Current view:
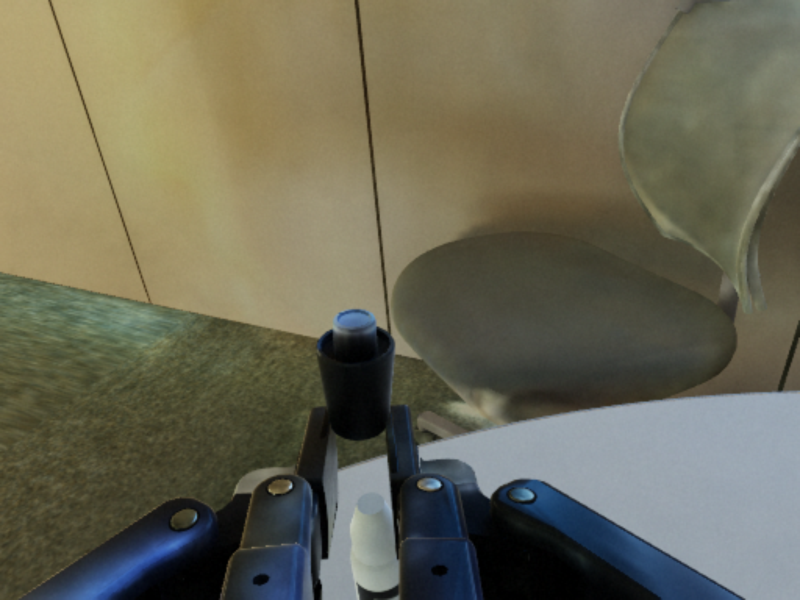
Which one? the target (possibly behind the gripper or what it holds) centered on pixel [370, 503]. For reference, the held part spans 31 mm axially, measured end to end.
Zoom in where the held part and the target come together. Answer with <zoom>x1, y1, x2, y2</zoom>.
<zoom>210, 320, 470, 580</zoom>
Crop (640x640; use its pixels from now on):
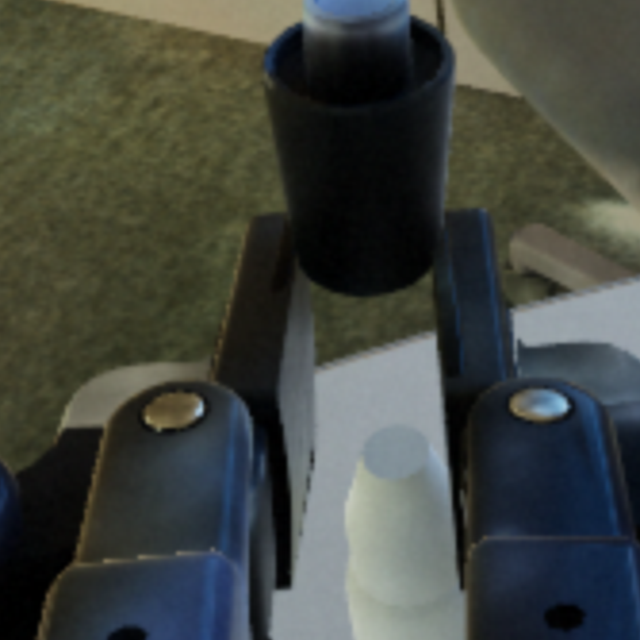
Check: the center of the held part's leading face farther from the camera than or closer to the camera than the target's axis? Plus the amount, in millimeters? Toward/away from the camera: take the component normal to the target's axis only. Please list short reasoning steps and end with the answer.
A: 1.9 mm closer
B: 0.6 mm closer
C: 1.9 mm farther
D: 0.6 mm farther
Leading end at (368, 249), target at (395, 452)
Gap along the axis ≈ 32.9 mm
Pushed straight on, it lands at (399, 464)
Its miss has a component of 13.0 px closer to the camera
Scale that way ≈ 6.82 px/mm
Offset = 13.0 / 6.82 = 1.9 mm
Final answer: A
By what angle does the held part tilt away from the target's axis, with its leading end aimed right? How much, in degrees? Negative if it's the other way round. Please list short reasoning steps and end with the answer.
Leading end at (368, 249)
20 mm back along its center line: (360, 88)
If it were straight, that would be at (345, 94)
The difference has a component of 15.2 px right
At about 10.19 px/mm, that's 15.2 / 10.19 = 1.5 mm
Its top leans asin(1.5 / 20) = 4° that way, so its leading end points left
Final answer: -4
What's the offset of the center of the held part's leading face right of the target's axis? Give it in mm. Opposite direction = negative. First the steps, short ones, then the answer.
Leading end at (368, 249), target at (395, 452)
Gap along the axis ≈ 32.9 mm
Pushed straight on, it lands at (399, 464)
Its miss has a component of 2.6 px right
Scale that way ≈ 8.59 px/mm
Offset = 2.6 / 8.59 = 0.3 mm
Final answer: 0.3
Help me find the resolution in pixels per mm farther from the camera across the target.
6.8
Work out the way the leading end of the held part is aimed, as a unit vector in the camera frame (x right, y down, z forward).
[0.01, 0.88, 0.47]
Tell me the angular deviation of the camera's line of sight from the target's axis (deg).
41 degrees
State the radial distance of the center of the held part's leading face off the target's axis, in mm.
1.9 mm
